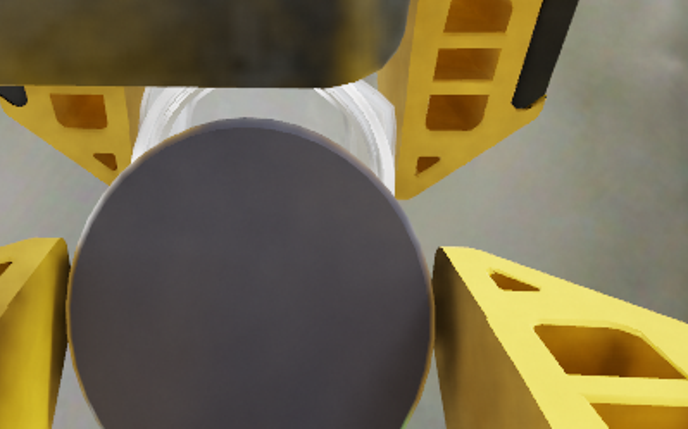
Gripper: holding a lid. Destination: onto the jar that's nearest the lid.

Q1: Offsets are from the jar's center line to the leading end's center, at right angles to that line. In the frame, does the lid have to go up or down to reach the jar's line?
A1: It has to go up in the frame.

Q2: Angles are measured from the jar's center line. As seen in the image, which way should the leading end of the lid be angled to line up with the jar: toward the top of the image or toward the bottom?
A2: top
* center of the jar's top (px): (260, 178)
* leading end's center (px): (248, 292)
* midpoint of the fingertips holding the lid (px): (249, 263)
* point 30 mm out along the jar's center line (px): (256, 205)
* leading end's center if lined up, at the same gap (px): (259, 185)
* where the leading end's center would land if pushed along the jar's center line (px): (250, 275)
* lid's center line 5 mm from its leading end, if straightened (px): (247, 302)
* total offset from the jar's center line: 15.2 mm
